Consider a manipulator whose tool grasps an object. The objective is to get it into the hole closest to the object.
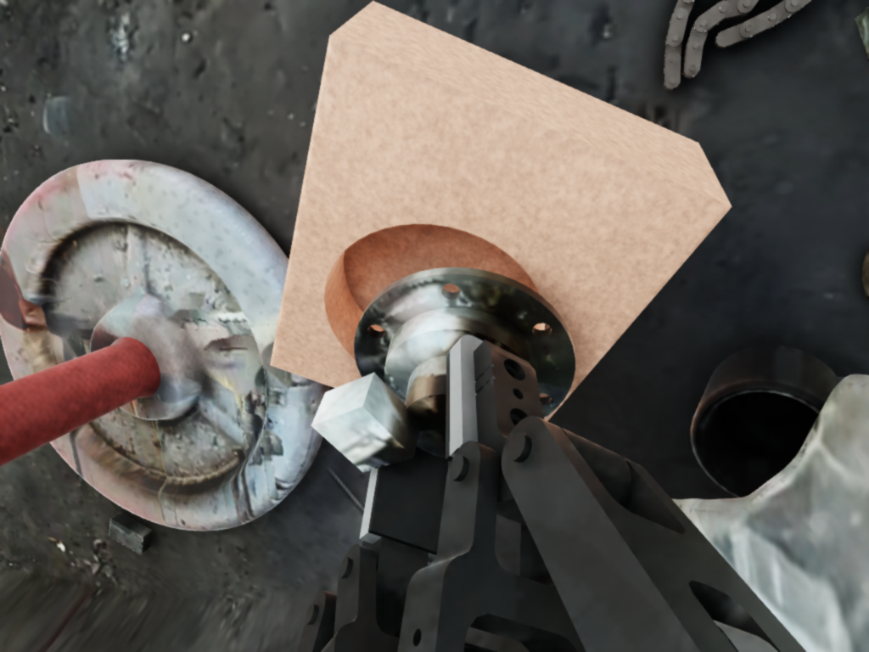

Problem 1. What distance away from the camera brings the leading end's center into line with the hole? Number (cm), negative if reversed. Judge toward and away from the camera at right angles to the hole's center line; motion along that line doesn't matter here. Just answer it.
-0.31
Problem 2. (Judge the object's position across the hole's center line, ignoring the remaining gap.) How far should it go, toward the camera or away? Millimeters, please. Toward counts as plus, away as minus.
+3.1 mm
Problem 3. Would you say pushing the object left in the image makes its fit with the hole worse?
No
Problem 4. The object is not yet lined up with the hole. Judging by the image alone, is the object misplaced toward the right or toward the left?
Toward the right
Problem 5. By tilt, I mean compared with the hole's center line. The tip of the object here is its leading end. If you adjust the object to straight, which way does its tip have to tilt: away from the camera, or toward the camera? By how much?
Toward the camera, 2 degrees
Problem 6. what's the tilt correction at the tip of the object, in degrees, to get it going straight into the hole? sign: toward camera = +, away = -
+2°
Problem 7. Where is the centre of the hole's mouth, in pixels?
(431, 321)
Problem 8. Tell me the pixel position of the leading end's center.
(462, 357)
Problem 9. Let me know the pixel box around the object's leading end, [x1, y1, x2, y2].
[357, 265, 574, 428]
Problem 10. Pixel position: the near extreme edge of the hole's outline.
(449, 227)
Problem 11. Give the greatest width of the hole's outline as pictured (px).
224 px
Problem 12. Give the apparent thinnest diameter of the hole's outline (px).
167 px
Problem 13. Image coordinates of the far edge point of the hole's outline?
(419, 392)
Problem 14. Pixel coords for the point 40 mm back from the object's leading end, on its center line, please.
(446, 459)
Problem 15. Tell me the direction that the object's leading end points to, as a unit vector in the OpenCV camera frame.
[0.15, -0.63, 0.76]
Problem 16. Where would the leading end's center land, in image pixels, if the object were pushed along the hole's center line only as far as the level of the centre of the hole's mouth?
(466, 335)
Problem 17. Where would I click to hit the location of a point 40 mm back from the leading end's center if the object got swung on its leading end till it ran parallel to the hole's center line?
(444, 462)
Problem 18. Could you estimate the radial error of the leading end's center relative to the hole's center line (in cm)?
1.28 cm
